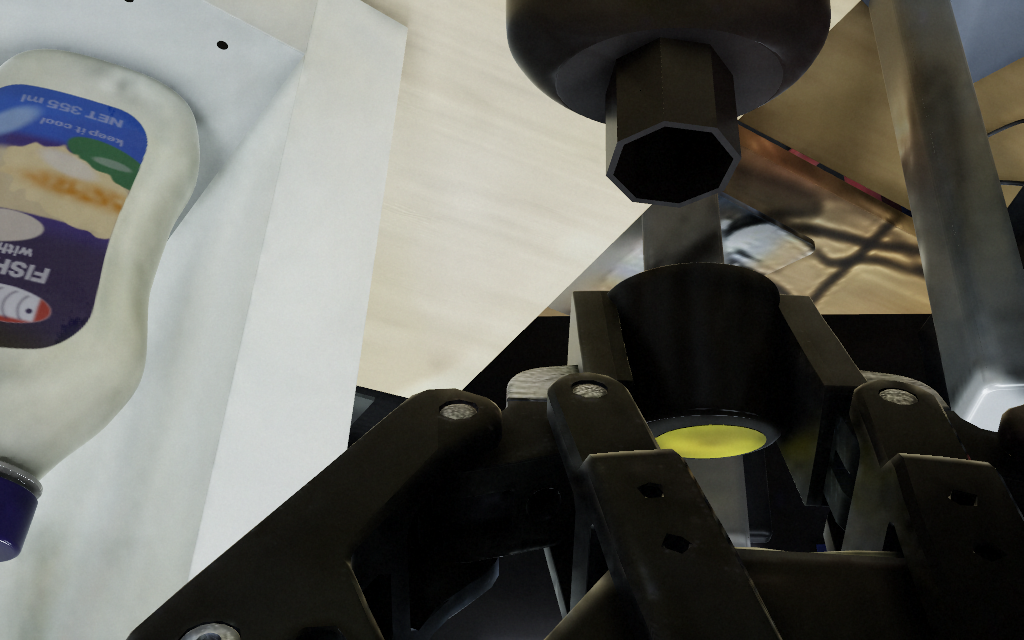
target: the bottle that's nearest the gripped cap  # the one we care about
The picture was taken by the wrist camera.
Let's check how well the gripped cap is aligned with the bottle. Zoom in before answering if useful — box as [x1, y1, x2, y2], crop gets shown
[410, 0, 930, 520]
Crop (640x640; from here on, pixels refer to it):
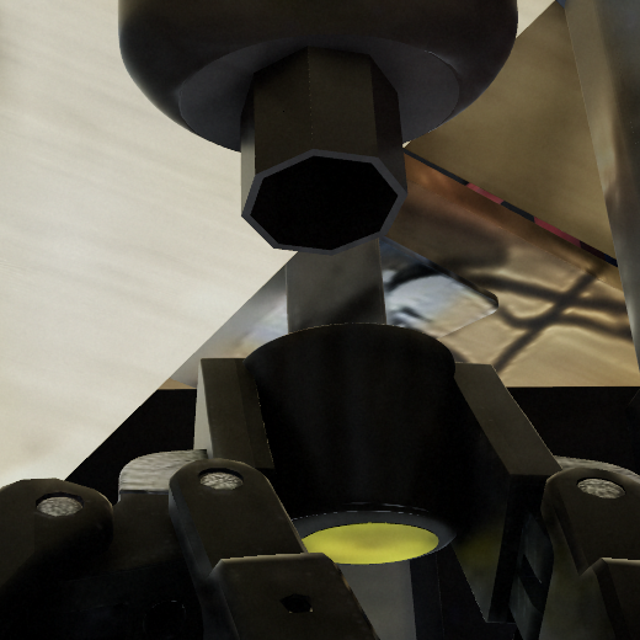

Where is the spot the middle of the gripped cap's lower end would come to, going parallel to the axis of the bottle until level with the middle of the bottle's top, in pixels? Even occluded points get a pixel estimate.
(335, 220)

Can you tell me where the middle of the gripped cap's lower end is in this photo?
(344, 372)

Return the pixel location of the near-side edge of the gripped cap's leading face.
(342, 322)

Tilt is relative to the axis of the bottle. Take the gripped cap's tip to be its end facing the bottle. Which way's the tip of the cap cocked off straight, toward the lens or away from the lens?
Toward

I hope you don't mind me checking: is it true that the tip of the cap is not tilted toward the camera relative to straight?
No

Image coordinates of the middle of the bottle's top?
(323, 205)

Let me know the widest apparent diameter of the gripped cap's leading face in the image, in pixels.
217

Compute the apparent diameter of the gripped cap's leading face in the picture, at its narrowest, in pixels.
92

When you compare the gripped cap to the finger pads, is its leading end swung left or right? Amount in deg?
0 degrees

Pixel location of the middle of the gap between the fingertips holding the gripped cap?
(337, 421)

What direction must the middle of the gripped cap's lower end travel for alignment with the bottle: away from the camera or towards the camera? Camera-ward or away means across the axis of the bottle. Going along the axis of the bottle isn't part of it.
Towards

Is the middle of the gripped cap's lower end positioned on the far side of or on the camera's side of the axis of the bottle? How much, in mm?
4.0 mm to the far side

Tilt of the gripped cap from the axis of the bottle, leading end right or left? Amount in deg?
0 degrees

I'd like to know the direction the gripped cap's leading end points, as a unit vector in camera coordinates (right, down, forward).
[0.02, -0.91, 0.42]

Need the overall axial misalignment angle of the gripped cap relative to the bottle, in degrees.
7

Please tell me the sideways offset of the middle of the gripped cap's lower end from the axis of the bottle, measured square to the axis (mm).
4.3
